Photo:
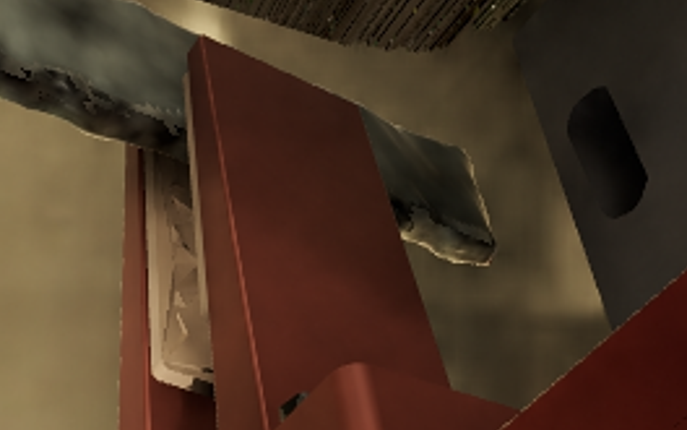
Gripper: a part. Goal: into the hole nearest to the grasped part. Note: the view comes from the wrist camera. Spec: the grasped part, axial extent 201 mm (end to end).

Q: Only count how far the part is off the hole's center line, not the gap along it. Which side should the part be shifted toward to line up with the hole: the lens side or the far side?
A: the lens side

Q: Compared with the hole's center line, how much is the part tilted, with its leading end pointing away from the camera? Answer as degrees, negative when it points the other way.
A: 5

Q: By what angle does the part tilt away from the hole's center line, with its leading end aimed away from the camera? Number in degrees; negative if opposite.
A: 5

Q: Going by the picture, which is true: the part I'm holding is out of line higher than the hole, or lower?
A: lower

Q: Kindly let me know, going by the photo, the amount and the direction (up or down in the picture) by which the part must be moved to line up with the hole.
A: Up, 15 mm

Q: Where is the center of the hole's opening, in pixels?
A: (604, 152)

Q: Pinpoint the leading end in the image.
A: (476, 211)

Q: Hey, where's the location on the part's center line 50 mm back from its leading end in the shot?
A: (178, 89)

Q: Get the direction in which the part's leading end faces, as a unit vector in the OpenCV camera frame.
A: [0.78, 0.33, 0.53]

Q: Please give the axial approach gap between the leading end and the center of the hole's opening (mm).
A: 5 mm

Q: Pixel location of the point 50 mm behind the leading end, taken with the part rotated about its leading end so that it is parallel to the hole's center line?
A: (167, 87)

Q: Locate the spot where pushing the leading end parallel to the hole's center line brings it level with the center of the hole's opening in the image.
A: (502, 221)
